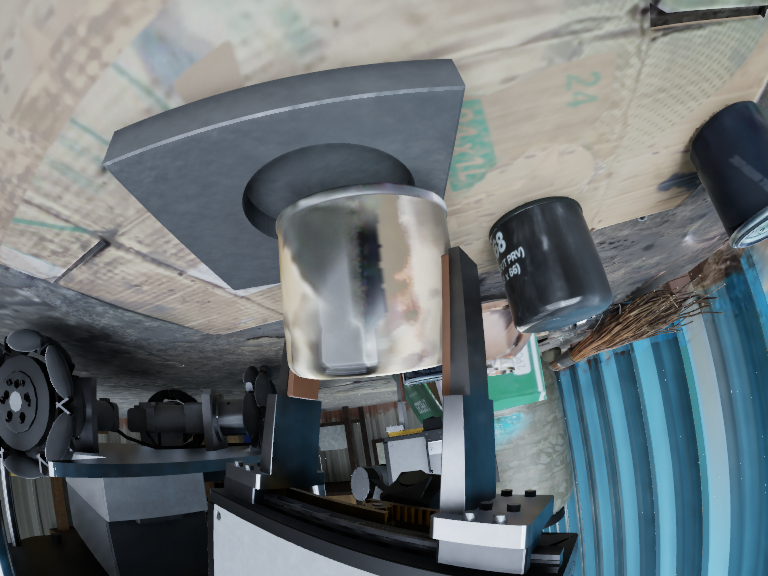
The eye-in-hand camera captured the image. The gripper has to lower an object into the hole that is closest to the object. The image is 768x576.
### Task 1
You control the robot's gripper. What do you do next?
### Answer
Swing the object's rear end 12 degrees toward the viewer, pivoting on its leading end. Move the object 12 mm to the left and 2 mm away from the viewer. Then slide it straight in.

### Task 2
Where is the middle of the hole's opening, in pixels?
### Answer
[329, 204]

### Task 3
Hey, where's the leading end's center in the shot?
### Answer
[361, 216]

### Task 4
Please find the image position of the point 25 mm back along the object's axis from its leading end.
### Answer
[367, 277]

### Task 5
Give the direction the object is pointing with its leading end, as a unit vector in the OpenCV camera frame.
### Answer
[-0.11, -0.98, 0.15]

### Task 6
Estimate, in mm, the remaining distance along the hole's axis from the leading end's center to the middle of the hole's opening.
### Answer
10 mm

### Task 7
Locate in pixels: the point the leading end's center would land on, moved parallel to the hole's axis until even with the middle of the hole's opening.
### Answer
[358, 197]

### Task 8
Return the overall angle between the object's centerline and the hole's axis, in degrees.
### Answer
12
